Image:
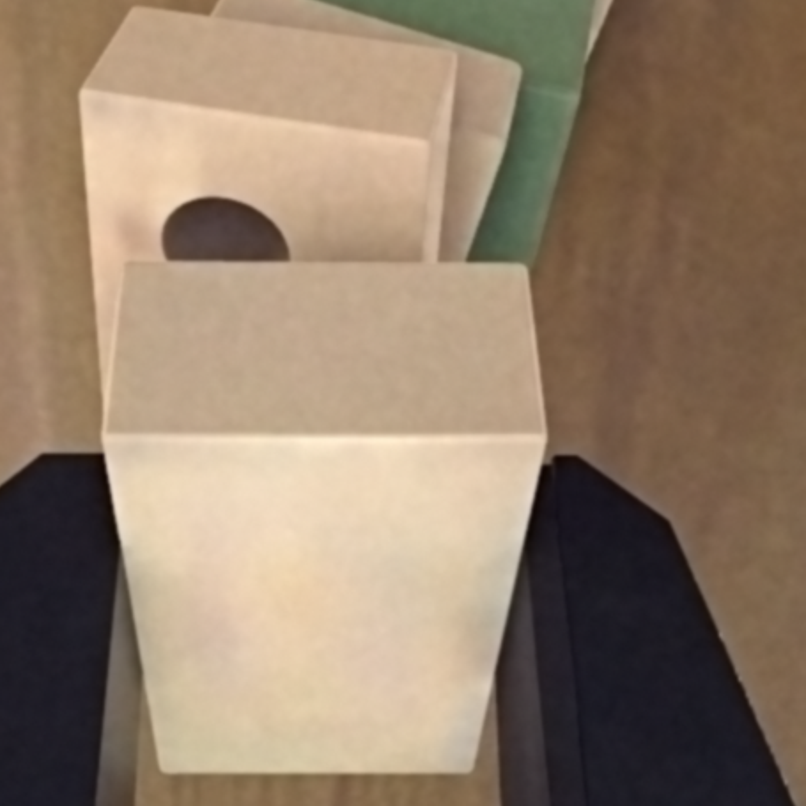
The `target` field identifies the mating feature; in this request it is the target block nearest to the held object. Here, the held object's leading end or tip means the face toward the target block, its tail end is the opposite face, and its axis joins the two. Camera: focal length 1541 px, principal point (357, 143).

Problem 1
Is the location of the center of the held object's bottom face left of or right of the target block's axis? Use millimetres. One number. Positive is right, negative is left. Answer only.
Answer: 8.3
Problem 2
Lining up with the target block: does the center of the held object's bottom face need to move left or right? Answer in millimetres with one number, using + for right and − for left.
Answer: -8.3
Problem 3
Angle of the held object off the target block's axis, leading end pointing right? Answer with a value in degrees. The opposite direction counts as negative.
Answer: -15
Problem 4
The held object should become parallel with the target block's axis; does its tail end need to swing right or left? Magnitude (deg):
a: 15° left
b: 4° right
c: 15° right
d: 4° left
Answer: a
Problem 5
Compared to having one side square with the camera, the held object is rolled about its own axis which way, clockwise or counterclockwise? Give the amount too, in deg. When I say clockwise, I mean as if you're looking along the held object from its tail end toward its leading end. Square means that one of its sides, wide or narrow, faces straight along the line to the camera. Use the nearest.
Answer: clockwise, 1°
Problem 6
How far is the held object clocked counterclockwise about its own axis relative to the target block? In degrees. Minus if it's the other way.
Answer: 0
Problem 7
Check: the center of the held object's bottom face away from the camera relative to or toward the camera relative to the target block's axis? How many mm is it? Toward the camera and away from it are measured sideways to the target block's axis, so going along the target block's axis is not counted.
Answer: toward, 2.3 mm
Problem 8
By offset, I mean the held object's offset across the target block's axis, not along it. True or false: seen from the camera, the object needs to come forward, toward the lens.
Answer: False
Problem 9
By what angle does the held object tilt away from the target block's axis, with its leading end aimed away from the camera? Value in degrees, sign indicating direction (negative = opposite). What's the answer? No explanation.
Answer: -9
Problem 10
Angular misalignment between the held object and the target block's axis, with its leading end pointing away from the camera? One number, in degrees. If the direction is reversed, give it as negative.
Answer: -9
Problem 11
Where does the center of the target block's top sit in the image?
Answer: (250, 382)
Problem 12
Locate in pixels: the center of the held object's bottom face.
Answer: (319, 470)
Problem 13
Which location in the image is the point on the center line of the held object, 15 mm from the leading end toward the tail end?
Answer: (320, 636)
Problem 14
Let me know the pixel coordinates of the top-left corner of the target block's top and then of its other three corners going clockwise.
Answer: (73, 86), (435, 141), (393, 621), (109, 565)
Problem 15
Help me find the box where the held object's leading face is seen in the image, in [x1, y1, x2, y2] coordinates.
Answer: [119, 257, 528, 624]
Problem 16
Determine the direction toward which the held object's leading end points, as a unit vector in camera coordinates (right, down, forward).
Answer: [-0.02, -0.73, 0.68]
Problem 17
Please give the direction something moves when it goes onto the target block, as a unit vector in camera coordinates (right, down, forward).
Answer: [0.20, -0.56, 0.80]
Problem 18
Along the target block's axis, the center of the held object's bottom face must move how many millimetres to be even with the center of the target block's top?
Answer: 9.5 mm
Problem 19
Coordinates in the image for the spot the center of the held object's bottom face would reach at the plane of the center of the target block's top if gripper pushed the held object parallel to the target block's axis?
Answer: (342, 394)
